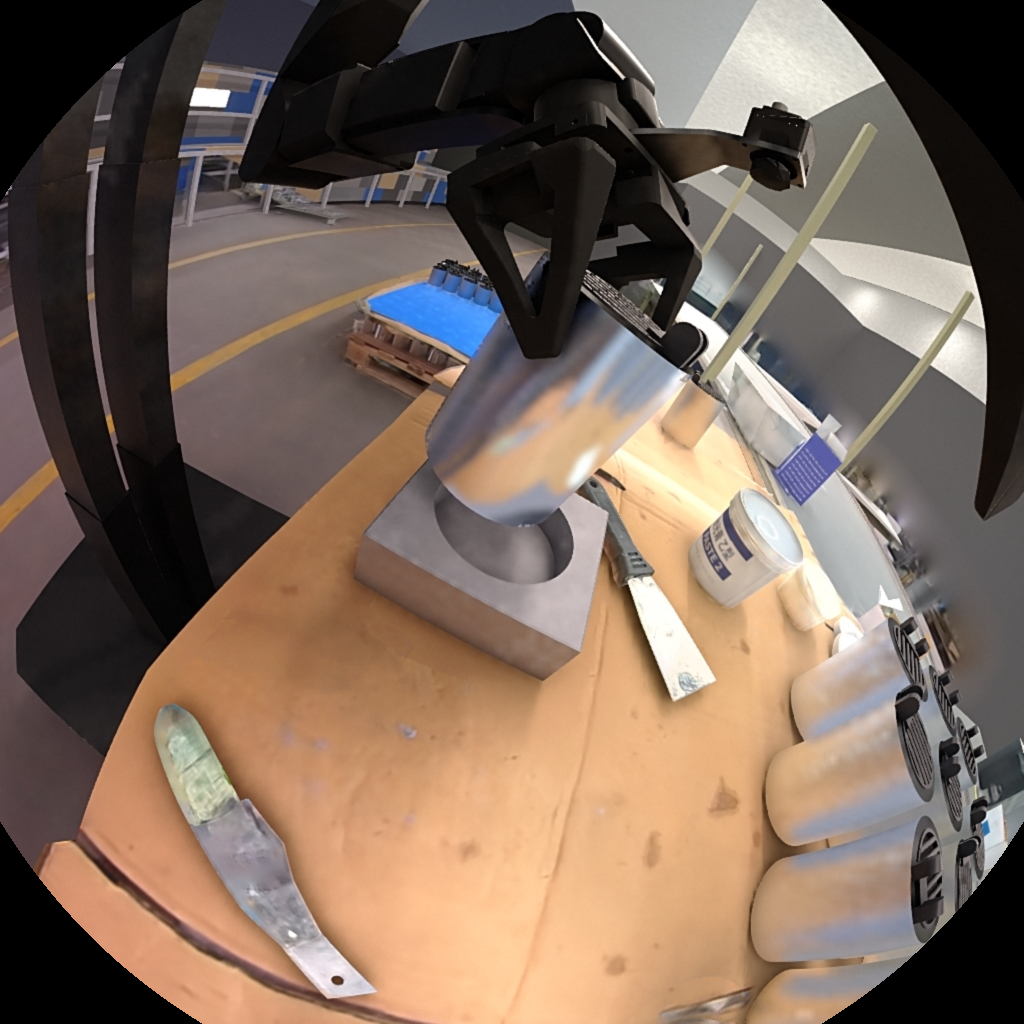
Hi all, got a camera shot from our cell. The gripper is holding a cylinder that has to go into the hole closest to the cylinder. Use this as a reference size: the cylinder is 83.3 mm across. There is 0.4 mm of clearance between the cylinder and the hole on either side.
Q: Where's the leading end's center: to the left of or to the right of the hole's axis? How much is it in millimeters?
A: Left, 22 mm
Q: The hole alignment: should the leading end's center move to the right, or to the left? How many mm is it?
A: Right, 22 mm
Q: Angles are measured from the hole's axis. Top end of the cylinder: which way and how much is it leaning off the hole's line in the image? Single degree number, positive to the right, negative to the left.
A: 9°
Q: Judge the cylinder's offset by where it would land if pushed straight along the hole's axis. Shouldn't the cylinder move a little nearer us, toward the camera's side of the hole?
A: Yes
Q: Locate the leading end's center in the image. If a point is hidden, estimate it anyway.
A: x=493, y=464
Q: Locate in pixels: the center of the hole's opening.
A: x=507, y=519
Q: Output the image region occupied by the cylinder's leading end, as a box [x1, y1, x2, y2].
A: [424, 411, 554, 527]
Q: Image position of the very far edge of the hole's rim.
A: x=527, y=479
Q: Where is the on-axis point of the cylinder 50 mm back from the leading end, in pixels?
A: x=546, y=399
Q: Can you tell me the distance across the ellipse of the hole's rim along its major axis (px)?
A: 151 px
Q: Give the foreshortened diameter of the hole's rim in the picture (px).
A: 101 px
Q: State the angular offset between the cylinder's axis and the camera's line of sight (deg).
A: 55°
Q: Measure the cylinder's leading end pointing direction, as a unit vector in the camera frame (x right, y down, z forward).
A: [-0.54, 0.57, 0.62]
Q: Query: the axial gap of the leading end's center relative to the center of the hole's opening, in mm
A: 19 mm
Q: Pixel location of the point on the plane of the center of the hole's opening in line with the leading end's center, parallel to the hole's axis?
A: x=481, y=487
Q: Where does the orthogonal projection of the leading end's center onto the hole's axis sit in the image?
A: x=521, y=497
